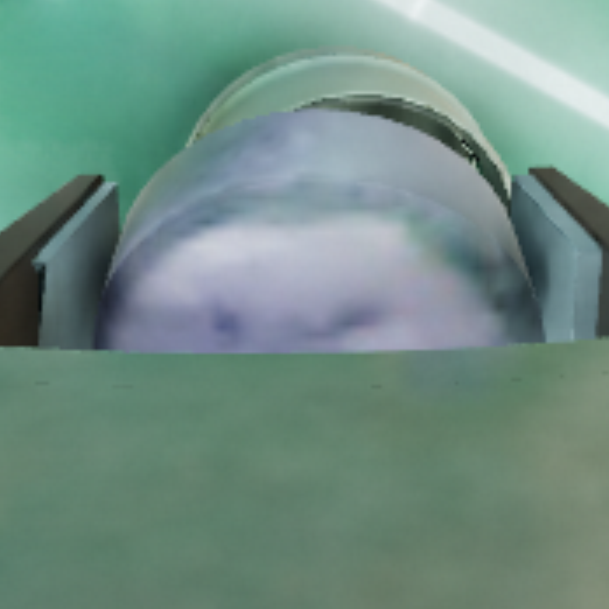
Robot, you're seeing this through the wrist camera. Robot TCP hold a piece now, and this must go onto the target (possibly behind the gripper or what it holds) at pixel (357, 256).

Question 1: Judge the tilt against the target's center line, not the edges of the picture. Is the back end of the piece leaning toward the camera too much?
No

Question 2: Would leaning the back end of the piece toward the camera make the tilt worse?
No

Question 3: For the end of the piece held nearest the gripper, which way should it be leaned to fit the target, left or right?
right

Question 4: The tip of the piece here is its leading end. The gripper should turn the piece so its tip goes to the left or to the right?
So the tip goes to the left.

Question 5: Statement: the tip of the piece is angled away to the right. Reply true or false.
true

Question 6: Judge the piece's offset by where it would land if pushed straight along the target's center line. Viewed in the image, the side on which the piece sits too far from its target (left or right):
Left

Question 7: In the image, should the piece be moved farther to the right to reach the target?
Yes

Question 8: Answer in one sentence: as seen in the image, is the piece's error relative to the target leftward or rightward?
Its error is leftward.

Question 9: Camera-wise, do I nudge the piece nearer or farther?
farther
